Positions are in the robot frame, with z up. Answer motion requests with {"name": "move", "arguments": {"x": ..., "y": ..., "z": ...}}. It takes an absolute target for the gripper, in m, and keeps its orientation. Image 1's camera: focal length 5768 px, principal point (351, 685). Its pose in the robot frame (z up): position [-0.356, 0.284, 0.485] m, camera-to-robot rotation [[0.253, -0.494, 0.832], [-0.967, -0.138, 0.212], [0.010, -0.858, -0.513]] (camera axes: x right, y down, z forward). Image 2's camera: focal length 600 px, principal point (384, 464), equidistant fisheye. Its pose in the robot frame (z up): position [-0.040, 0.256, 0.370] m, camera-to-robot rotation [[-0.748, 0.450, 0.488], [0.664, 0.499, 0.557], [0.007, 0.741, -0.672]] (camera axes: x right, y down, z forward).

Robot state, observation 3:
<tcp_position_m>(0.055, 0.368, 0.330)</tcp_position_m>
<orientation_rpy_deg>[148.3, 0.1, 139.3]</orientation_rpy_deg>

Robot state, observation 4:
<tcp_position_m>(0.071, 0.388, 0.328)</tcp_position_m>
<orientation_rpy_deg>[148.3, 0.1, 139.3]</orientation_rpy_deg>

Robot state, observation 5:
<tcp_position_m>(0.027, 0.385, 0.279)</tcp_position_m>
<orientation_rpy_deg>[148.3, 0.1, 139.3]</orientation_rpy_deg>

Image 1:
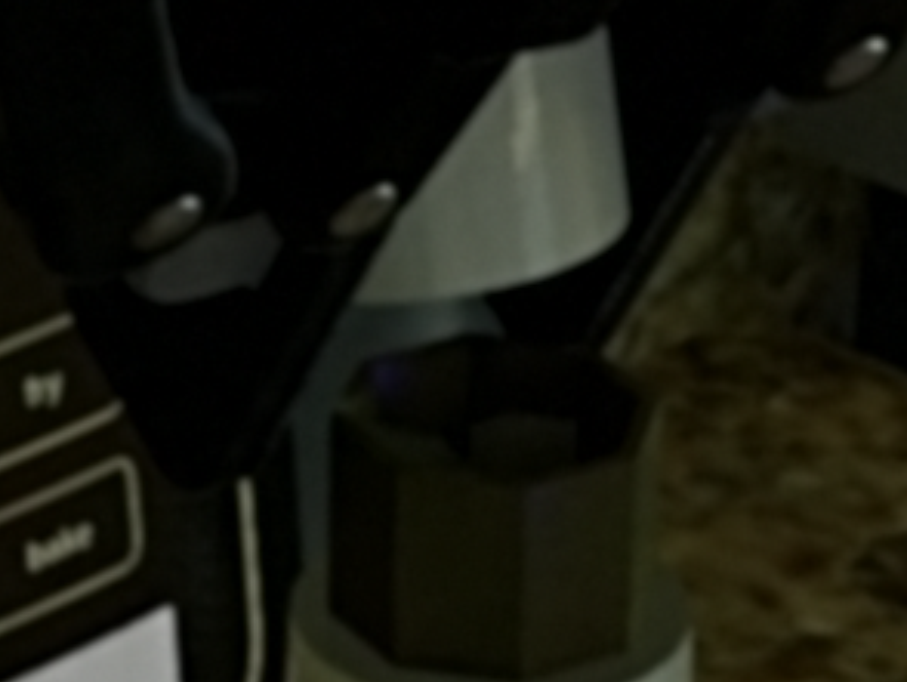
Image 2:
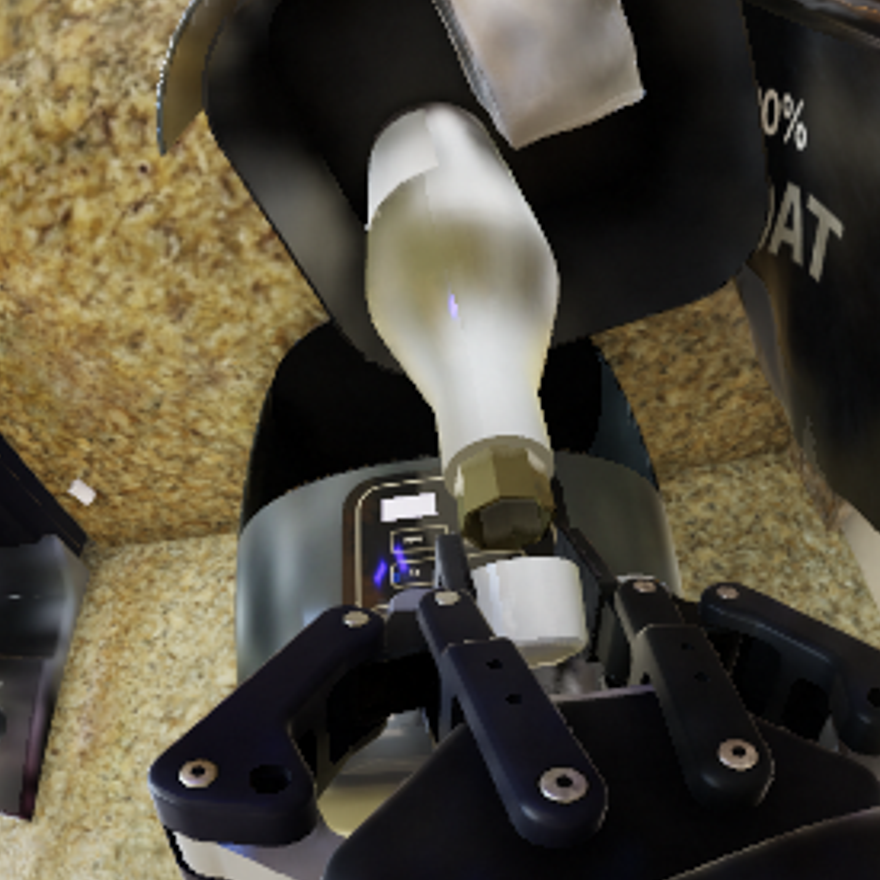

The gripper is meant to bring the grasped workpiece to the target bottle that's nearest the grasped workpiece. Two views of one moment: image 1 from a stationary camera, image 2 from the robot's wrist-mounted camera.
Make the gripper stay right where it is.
{"name": "move", "arguments": {"x": 0.027, "y": 0.385, "z": 0.279}}
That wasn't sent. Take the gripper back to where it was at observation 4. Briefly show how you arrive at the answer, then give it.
Now at (0.027, 0.385, 0.279)
Move by (0.044, 0.003, 0.049)
x: 0.027 + 0.044 = 0.071
y: 0.385 + 0.003 = 0.388
z: 0.279 + 0.049 = 0.328
Answer: {"name": "move", "arguments": {"x": 0.071, "y": 0.388, "z": 0.328}}
